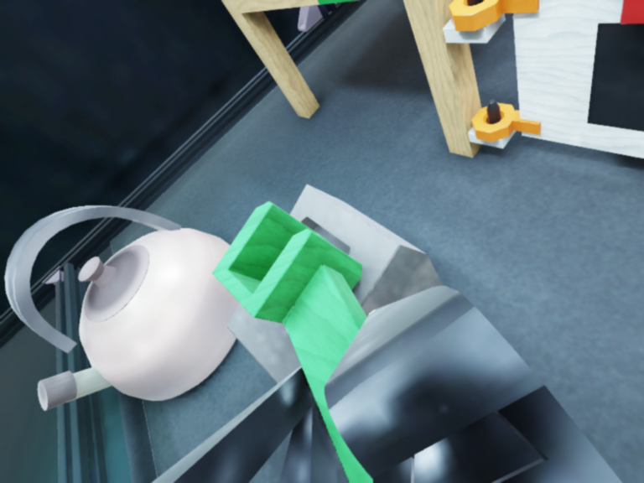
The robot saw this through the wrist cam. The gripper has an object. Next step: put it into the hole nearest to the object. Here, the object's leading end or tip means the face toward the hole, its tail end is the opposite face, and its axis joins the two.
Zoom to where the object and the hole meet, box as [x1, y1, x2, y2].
[230, 200, 470, 440]
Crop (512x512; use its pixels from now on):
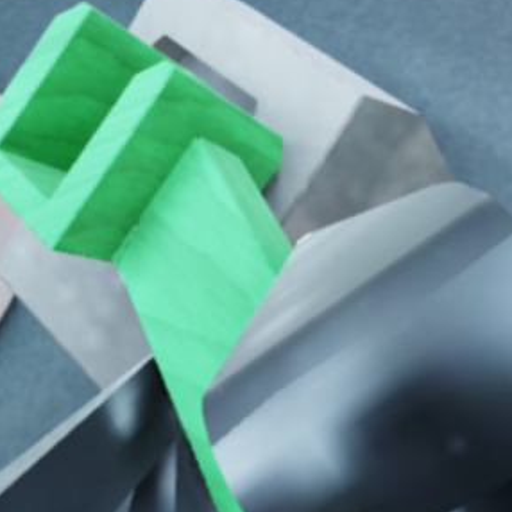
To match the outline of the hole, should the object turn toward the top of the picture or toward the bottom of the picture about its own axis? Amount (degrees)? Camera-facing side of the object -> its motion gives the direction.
1° down
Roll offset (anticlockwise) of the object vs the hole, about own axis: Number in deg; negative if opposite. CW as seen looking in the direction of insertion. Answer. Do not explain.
1
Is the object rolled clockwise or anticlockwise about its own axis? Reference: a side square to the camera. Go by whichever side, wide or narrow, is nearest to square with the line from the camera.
clockwise
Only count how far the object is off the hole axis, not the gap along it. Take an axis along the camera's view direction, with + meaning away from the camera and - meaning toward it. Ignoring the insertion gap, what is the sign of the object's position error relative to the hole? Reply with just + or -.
-
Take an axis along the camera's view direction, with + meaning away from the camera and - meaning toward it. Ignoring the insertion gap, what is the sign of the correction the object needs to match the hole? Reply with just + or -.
+
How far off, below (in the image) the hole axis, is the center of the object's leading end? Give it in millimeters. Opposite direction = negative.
5.9
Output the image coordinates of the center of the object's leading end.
[200, 176]
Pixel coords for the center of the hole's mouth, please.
[164, 141]
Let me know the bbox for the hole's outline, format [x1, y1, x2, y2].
[77, 29, 265, 259]
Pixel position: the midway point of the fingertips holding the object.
[244, 303]
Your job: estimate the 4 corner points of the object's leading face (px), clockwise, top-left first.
[201, 80], [293, 145], [199, 281], [116, 204]
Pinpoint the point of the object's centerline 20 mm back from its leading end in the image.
[140, 149]
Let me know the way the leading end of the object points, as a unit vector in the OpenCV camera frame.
[0.48, 0.31, 0.82]
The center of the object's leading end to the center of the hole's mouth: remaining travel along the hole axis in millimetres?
4.7 mm
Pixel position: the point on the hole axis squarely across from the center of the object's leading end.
[150, 139]
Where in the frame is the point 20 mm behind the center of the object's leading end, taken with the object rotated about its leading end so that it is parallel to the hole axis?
[134, 172]
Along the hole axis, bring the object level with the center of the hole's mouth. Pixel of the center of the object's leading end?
[213, 177]
